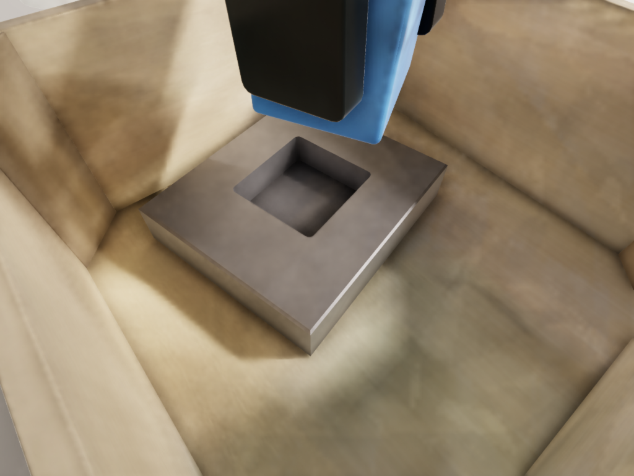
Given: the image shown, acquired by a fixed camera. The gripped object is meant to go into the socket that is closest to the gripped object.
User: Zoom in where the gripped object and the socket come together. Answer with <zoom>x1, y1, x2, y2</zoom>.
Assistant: <zoom>230, 0, 530, 300</zoom>
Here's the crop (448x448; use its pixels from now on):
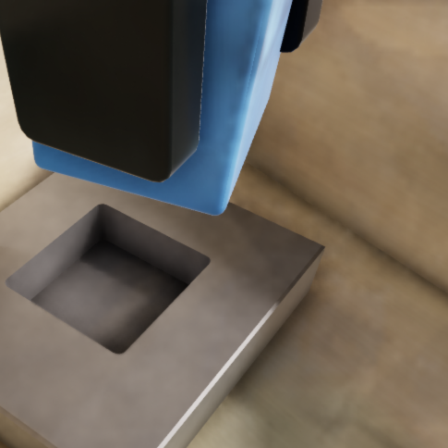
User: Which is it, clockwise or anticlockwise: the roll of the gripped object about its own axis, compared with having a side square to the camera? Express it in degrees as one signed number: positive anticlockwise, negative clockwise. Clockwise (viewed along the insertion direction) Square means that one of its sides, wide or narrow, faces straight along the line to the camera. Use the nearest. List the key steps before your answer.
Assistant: Across its lower end, its midline runs from (72, 112) to (247, 156)
Square to the camera, that would run from (65, 126) to (249, 141)
So it's rolled about 15° clockwise
=> -15
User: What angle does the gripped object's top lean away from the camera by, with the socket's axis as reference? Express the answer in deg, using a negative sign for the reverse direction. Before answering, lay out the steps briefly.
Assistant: Lower end at (157, 134)
10 mm back along its center line: (163, 70)
If it were straight, that would be at (161, 68)
The difference has a component of 1.9 px nearer to the camera
At about 3.77 px/mm, that's 1.9 / 3.77 = 0.5 mm
Its top leans asin(0.5 / 10) = 3° that way, so its lower end points further from the camera
=> -3
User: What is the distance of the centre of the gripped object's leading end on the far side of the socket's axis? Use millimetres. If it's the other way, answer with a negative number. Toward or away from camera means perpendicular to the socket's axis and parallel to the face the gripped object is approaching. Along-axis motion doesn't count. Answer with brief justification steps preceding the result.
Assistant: Lower end at (157, 134), socket at (109, 271)
Gap along the axis ≈ 30.6 mm
Pushed straight in, it lands at (149, 277)
Its miss has a component of 5.6 px nearer to the camera
Scale that way ≈ 3.74 px/mm
Offset = 5.6 / 3.74 = 1.5 mm
=> -1.5
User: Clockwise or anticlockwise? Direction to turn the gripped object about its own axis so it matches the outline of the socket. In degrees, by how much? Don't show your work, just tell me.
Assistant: 17° clockwise
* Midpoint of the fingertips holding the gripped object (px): (178, 82)
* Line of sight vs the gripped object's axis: 55°
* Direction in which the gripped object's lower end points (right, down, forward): [-0.03, 0.55, 0.83]
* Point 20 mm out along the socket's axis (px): (107, 185)
